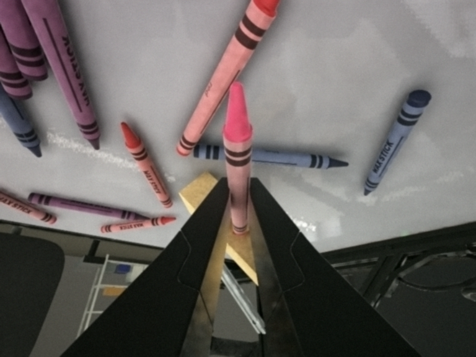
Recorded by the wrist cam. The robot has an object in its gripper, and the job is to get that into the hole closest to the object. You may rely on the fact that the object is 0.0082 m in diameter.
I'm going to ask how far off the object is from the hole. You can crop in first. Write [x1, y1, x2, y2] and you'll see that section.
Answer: [200, 180, 300, 280]
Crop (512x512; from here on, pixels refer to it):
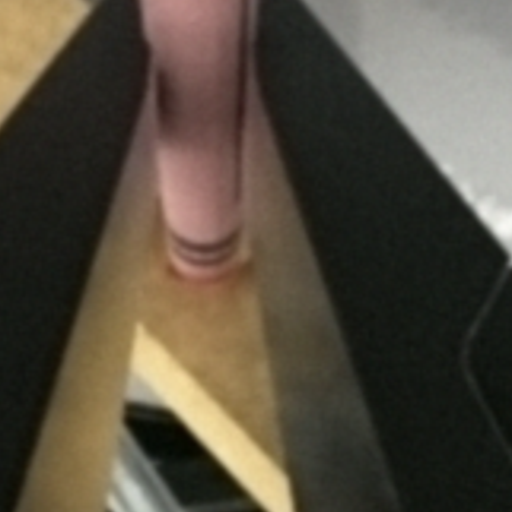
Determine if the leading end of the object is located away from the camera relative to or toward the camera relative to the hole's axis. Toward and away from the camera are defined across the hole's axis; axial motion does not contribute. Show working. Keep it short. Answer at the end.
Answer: Leading end at [205, 250], hole at [201, 228]
Gap along the axis ≈ 1.2 mm
Pushed straight in, it lands at [205, 254]
Its miss has a component of 25.9 px toward the camera
Scale that way ≈ 8.51 px/mm
Offset = 25.9 / 8.51 = 3.0 mm
Answer: toward
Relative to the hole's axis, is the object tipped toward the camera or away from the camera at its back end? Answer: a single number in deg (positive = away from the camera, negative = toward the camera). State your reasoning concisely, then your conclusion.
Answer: Leading end at [205, 250]
50 mm back along its center line: [199, 24]
If it were straight, that would be at [191, 32]
The difference has a component of 7.2 px away from the camera
At about 11.66 px/mm, that's 7.2 / 11.66 = 0.6 mm
Its back end leans asin(0.6 / 50) = 1° that way, so its leading end points toward the camera
Answer: 1
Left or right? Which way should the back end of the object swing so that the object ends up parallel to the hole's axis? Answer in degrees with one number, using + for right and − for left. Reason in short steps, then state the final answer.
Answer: Leading end at [205, 250]
50 mm back along its center line: [199, 24]
If it were straight, that would be at [191, 32]
The difference has a component of 8.8 px right
At about 13.48 px/mm, that's 8.8 / 13.48 = 0.7 mm
Its back end leans asin(0.7 / 50) = 1° that way, so its leading end points left
Answer: -1
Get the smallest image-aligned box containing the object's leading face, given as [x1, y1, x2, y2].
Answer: [169, 216, 241, 286]
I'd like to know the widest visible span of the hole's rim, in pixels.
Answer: 110 px
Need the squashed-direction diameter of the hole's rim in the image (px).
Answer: 105 px
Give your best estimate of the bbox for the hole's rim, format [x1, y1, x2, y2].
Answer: [147, 177, 256, 282]
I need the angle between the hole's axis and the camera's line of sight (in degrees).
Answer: 20 degrees
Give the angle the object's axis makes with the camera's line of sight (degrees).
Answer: 19 degrees
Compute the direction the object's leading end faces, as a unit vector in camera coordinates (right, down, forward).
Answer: [0.02, 0.53, 0.85]
